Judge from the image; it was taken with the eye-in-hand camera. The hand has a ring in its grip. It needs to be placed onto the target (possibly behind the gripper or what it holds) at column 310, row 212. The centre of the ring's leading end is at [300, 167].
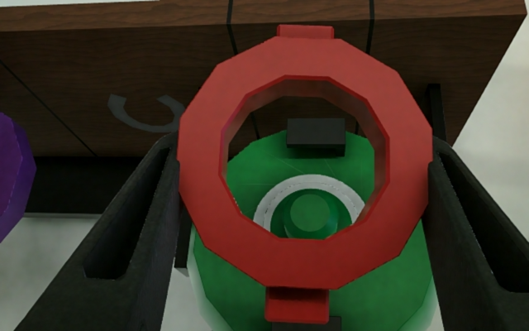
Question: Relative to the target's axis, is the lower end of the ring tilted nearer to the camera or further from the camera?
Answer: further
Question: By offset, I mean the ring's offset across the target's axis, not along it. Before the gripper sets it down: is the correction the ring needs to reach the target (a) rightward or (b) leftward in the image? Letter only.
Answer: a
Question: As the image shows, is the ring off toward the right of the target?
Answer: No
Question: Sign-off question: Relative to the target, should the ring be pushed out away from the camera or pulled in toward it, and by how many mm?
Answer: Out away from the camera, 1.6 mm
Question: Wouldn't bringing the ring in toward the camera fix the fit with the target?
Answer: No
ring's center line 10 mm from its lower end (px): [303, 159]
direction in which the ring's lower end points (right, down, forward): [0.01, 0.19, 0.98]
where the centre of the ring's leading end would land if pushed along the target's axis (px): [305, 216]
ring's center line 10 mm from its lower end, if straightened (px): [298, 150]
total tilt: 14.7 deg
